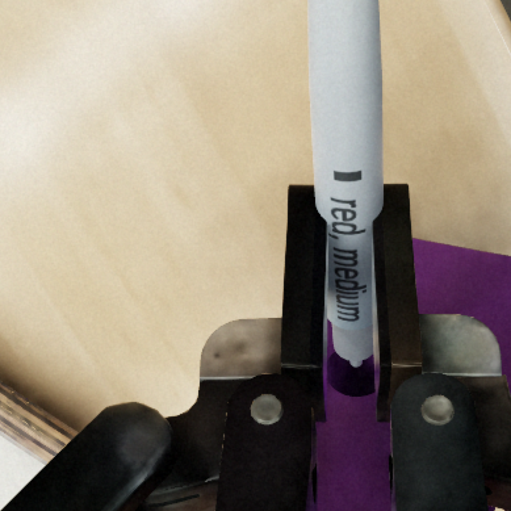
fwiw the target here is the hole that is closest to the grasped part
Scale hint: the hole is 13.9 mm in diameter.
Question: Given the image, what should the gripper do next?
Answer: It's lined up and straight, so push it straight in.
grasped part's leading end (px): (356, 364)
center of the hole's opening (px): (356, 369)
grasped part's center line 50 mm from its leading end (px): (350, 213)
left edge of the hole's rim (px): (325, 370)
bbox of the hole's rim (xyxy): [325, 344, 388, 396]
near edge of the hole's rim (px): (357, 396)
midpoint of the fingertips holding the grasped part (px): (350, 218)
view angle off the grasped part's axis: 31°
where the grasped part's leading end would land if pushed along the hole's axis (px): (356, 369)
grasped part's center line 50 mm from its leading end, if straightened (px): (354, 209)
